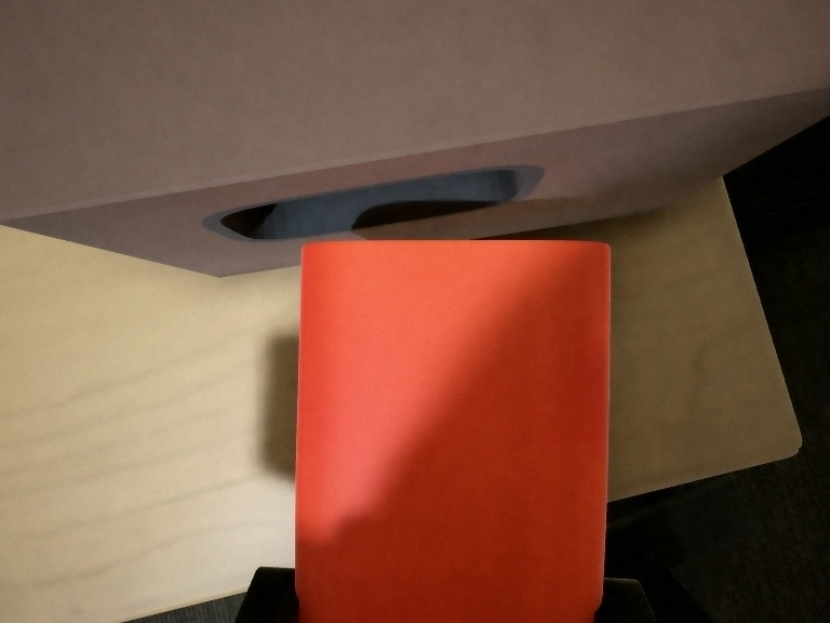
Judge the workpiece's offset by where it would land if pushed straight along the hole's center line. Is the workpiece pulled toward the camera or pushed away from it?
pulled
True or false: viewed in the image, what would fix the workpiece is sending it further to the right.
False
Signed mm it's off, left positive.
-10.0 mm
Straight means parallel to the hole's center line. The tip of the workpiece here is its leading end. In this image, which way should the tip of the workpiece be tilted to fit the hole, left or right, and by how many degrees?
Left, 9 degrees
